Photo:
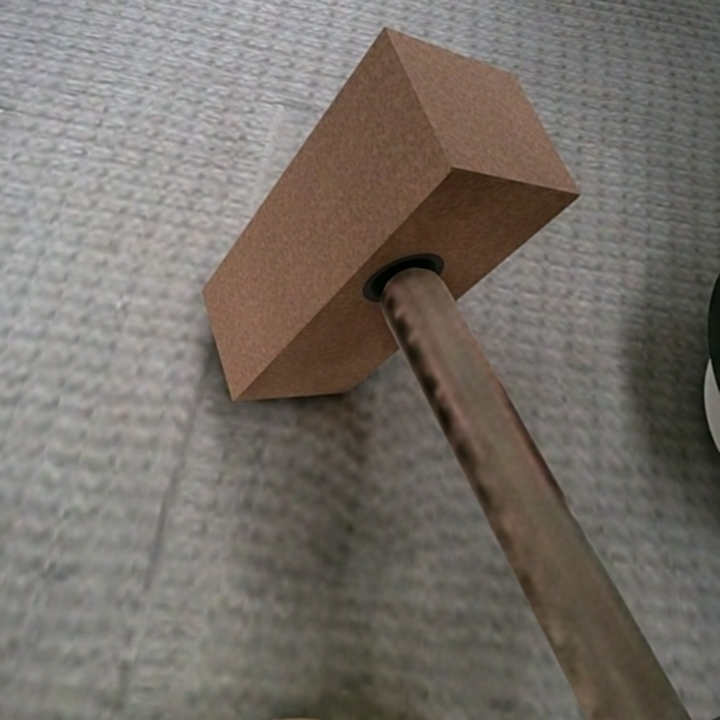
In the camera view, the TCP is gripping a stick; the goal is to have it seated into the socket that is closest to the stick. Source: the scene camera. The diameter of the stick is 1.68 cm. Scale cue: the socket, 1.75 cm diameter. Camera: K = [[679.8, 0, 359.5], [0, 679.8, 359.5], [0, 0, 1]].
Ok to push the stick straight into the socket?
Not yet. Swing the stick's tail end 5 degrees to the left and 9 degrees away from the viewer, pivoting on its leading end. Then slide it straight in.
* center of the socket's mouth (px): x=403, y=278
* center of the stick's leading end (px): x=405, y=283
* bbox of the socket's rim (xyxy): [370, 258, 436, 297]
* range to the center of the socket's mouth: 17.2 cm
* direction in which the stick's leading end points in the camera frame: [-0.35, -0.79, 0.51]
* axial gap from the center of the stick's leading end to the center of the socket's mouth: 1.2 mm
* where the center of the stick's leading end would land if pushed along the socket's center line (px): x=403, y=279
